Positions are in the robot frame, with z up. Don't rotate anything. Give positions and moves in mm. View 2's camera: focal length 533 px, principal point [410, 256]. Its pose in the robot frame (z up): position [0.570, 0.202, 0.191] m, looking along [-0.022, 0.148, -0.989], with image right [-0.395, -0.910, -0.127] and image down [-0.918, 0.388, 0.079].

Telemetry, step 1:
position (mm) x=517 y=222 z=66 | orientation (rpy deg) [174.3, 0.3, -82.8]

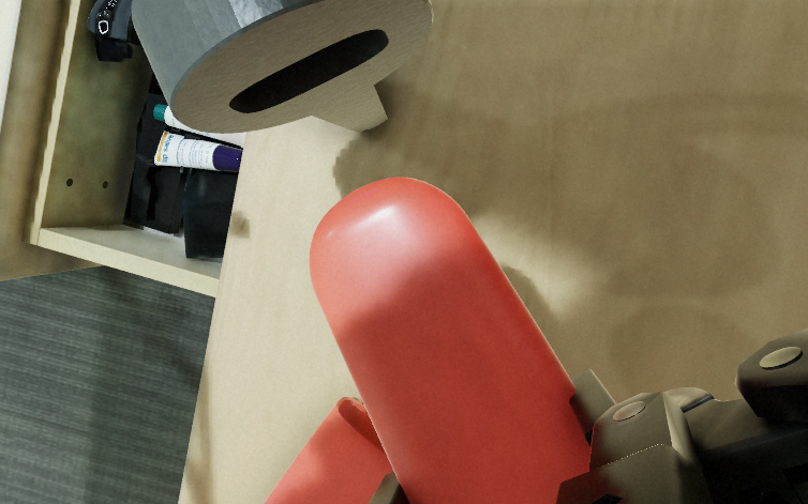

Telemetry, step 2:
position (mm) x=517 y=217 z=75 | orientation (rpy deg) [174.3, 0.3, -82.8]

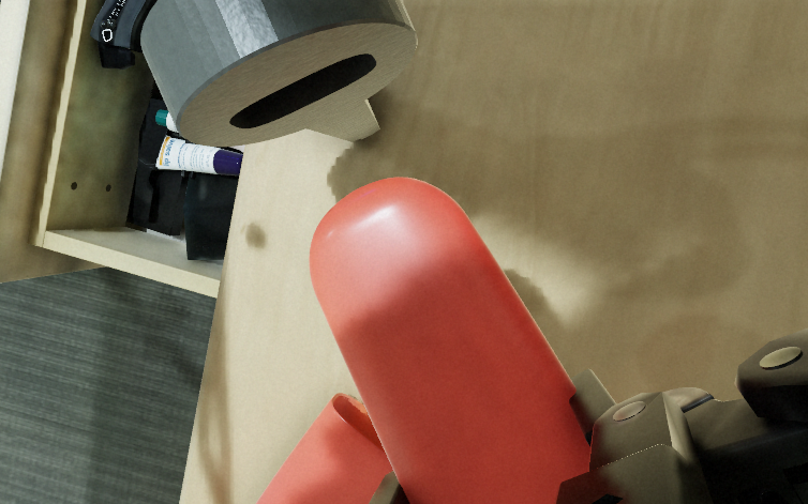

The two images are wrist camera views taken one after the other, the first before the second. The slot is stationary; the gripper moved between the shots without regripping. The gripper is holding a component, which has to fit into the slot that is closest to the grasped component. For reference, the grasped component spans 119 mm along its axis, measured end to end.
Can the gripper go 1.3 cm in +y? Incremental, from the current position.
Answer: x=0 y=13 z=0

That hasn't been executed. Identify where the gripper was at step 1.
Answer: x=517 y=222 z=66
